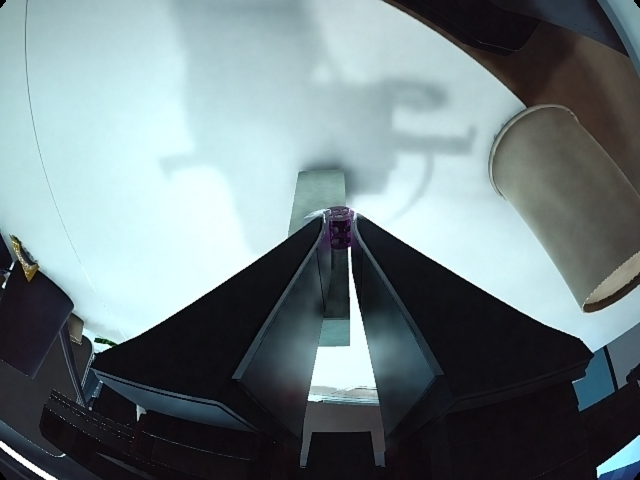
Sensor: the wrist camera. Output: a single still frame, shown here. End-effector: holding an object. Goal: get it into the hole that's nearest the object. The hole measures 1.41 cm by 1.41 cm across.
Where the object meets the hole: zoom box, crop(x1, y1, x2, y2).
crop(260, 150, 410, 300)
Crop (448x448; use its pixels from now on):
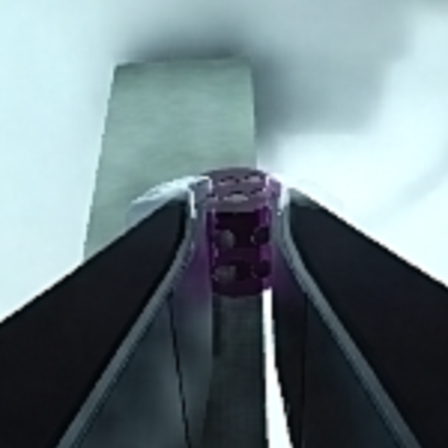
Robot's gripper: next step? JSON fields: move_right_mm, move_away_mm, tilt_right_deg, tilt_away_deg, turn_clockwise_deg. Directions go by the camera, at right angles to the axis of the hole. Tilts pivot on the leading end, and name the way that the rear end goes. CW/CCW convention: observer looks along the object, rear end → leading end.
{"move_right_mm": -9.4, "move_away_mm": -2.1, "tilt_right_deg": -1, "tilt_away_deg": -14, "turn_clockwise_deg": 11}
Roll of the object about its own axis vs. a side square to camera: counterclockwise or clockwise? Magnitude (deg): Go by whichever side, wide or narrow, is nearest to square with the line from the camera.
Counterclockwise, 9 degrees
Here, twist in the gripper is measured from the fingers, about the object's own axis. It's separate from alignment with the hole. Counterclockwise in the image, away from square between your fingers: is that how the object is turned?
Yes
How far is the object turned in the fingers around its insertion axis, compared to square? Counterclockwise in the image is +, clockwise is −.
10°
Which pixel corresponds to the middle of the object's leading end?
x=236, y=270
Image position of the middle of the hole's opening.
x=168, y=314
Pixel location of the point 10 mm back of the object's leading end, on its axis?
x=233, y=202
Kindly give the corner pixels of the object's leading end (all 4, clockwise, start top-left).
x=185, y=253, x=271, y=242, x=292, y=290, x=198, y=303
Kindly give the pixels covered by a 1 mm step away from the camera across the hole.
5.8
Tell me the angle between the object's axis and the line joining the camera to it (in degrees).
57 degrees
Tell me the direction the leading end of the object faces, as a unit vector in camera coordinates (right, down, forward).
[0.07, 0.84, 0.54]
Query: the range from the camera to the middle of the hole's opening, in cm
10.7 cm
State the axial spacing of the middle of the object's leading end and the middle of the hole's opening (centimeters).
0.5 cm
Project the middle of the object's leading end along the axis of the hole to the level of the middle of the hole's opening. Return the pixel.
x=238, y=295
